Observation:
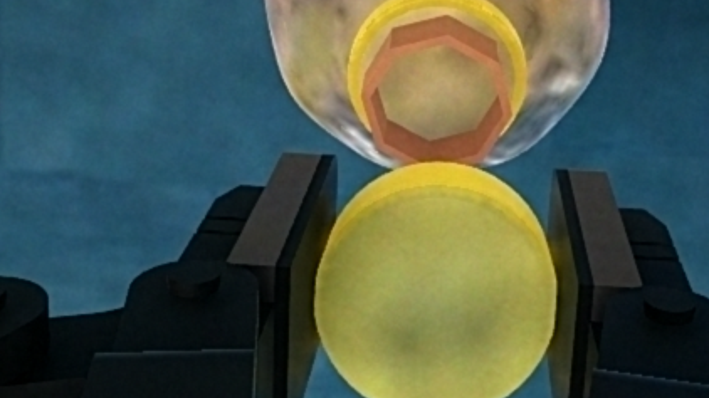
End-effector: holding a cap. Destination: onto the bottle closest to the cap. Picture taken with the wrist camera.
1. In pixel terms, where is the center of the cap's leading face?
(437, 269)
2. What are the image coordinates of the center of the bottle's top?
(436, 106)
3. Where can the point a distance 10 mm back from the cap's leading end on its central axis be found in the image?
(436, 295)
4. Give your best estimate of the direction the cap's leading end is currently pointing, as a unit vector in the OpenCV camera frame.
[-0.03, -0.11, 0.99]
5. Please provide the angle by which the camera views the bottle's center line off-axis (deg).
23°
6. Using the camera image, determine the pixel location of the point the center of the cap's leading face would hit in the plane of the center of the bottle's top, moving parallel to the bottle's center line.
(438, 147)
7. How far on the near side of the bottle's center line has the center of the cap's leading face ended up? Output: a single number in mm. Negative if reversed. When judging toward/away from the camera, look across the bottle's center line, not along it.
-7
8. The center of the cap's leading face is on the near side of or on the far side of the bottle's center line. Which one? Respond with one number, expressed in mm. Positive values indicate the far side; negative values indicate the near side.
7
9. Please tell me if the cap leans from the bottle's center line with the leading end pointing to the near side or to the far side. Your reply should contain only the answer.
Far side
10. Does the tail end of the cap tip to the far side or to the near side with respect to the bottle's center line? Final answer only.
Near side
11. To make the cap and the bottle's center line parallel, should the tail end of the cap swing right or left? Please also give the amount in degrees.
0°
